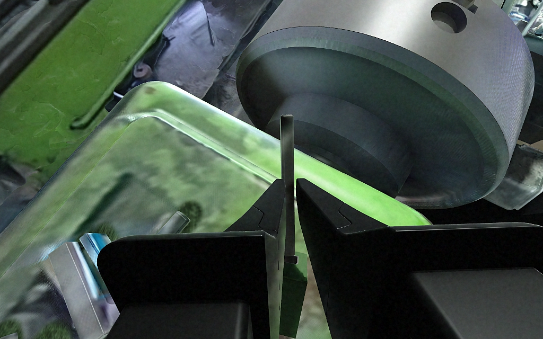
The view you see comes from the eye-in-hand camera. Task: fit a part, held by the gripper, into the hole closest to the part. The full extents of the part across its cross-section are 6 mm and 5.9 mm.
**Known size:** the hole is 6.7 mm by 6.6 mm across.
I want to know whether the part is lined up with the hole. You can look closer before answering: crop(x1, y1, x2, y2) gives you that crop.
crop(230, 190, 330, 290)
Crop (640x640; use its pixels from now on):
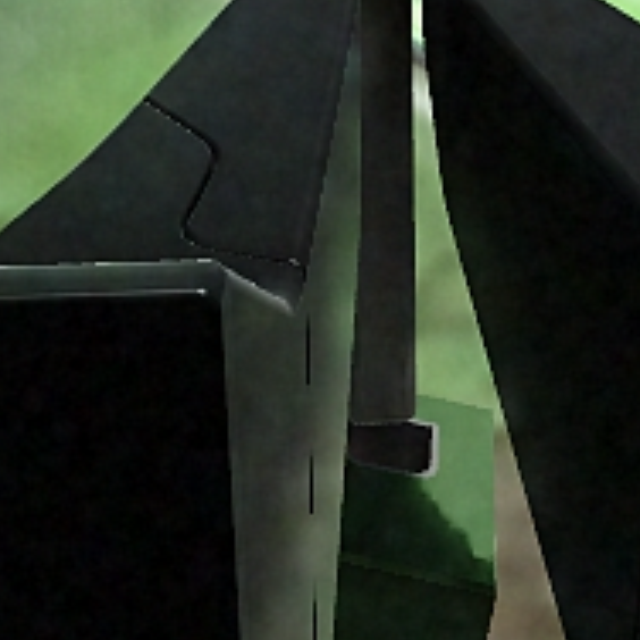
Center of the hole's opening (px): [390, 442]
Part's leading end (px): [378, 408]
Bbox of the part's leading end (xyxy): [339, 385, 419, 432]
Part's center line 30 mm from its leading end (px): [373, 77]
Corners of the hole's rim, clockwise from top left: [353, 410], [432, 427], [430, 476], [346, 458]
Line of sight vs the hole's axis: 56°
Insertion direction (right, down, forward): [-0.14, 0.96, 0.23]
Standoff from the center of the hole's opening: 0.6 mm
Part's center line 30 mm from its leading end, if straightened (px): [438, 79]
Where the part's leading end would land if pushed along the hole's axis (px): [377, 414]
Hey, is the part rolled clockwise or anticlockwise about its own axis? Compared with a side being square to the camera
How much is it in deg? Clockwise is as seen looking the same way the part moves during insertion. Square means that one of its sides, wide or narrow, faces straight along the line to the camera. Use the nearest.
Anticlockwise, 7°
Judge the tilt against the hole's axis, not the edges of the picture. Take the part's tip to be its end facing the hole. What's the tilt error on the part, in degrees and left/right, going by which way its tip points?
10° right
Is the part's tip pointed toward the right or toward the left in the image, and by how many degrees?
Toward the right, 10°
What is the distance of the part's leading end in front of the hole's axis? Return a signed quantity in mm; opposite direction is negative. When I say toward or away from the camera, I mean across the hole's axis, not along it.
-3.4
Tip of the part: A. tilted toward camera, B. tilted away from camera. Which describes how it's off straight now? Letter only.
B
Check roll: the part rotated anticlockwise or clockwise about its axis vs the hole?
Anticlockwise
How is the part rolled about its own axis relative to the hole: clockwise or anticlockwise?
Anticlockwise
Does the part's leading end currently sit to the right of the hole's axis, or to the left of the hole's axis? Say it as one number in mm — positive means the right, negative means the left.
-1.5
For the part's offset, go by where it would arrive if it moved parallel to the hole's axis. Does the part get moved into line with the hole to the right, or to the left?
right
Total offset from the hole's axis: 3.7 mm
